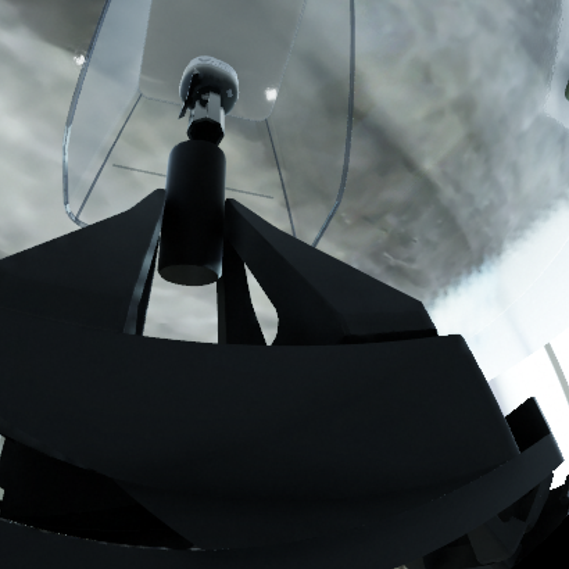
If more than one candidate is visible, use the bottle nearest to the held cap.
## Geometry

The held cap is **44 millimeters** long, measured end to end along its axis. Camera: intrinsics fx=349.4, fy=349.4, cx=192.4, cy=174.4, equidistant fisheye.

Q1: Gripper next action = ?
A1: Tilt the held cap's tail end 18 degrees closer to the camera, pivoting on its leading end. Shift the held cap 2.2 mm right and 2.4 mm farther from the camera. Then guide it straight on.
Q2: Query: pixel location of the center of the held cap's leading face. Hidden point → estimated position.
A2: (197, 159)
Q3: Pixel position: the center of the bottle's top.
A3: (205, 134)
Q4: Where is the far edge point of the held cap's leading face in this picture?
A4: (195, 176)
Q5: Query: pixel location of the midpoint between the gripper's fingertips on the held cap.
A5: (192, 209)
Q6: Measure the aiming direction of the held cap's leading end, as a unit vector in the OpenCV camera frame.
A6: [0.06, -0.79, 0.61]
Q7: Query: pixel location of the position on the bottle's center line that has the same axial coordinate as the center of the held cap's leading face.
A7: (202, 165)
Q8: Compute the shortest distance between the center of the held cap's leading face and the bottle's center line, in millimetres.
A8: 3.3
